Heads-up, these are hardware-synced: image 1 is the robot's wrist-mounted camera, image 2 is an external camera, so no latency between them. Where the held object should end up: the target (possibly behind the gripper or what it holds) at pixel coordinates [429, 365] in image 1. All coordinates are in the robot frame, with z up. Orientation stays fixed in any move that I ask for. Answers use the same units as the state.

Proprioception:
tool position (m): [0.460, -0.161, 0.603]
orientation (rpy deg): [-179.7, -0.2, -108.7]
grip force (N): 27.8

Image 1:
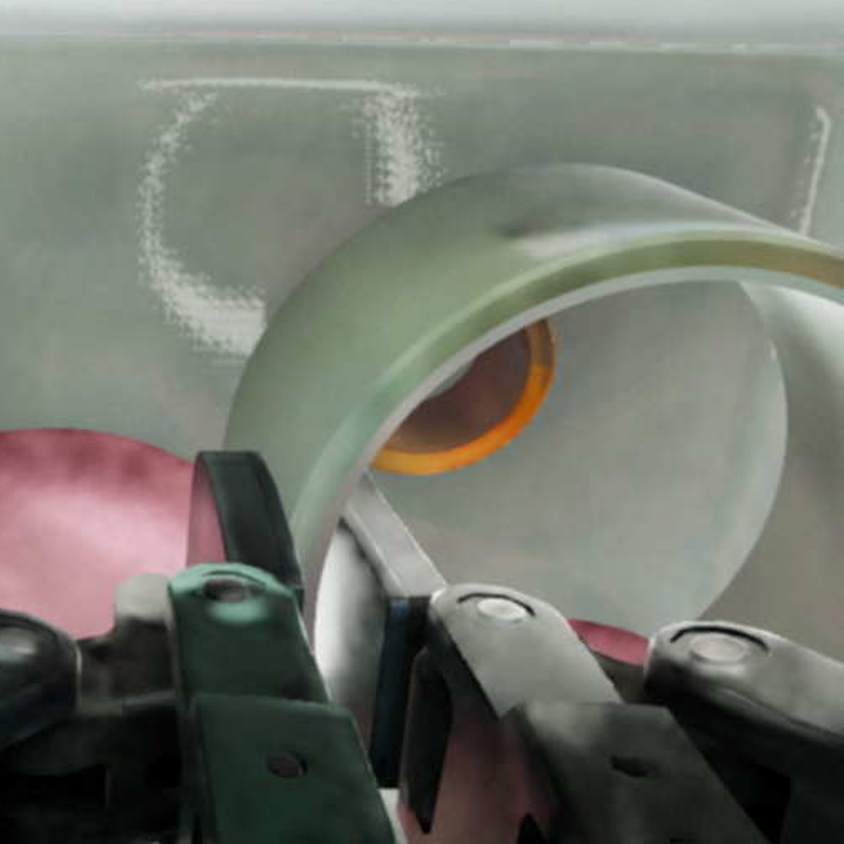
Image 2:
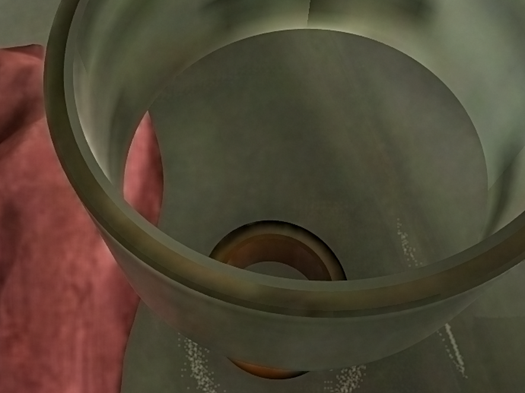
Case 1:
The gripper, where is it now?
[0.460, -0.161, 0.603]
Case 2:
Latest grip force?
27.8 N
